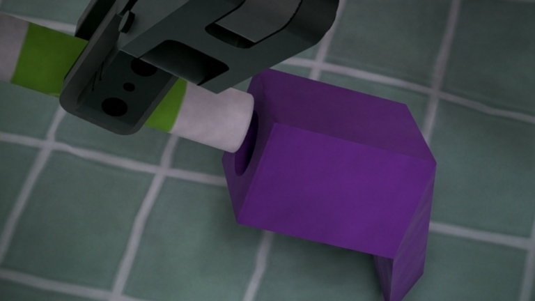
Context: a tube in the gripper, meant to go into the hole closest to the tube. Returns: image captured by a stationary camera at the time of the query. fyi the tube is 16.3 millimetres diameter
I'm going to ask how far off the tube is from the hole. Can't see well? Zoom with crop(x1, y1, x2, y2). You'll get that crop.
crop(110, 40, 300, 230)
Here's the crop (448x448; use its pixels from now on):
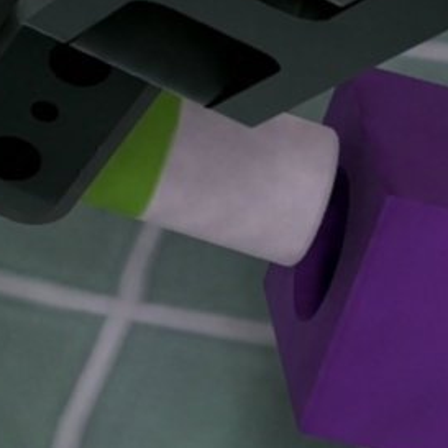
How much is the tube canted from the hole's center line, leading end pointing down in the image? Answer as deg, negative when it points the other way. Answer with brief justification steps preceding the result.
Leading end at (315, 199)
20 mm back along its center line: (147, 145)
If it were straight, that would be at (146, 156)
The difference has a component of 11.7 px up in the image
At about 9.01 px/mm, that's 11.7 / 9.01 = 1.3 mm
Its back end leans asin(1.3 / 20) = 4° that way, so its leading end points down in the image
Answer: 4
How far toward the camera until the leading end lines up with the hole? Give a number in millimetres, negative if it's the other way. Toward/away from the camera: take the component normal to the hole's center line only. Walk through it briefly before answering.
Leading end at (315, 199), hole at (320, 243)
Gap along the axis ≈ 3.0 mm
Pushed straight in, it lands at (340, 205)
Its miss has a component of 9.7 px toward the camera
Scale that way ≈ 2.33 px/mm
Offset = 9.7 / 2.33 = 4.2 mm
Answer: -4.2
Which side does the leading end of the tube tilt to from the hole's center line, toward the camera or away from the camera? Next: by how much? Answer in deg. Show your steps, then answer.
If it were straight, the tube would be seen about 75° from end-on
It's seen about 78° from end-on
Its back end leans 78 - 75 = 3° away from the camera, so its leading end points toward the camera
Answer: 3° toward
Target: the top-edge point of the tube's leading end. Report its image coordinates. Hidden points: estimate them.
(337, 129)
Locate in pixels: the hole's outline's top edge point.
(340, 165)
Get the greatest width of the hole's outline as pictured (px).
160
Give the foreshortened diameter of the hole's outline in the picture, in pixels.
42
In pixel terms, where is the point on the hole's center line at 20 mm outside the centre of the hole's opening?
(154, 202)
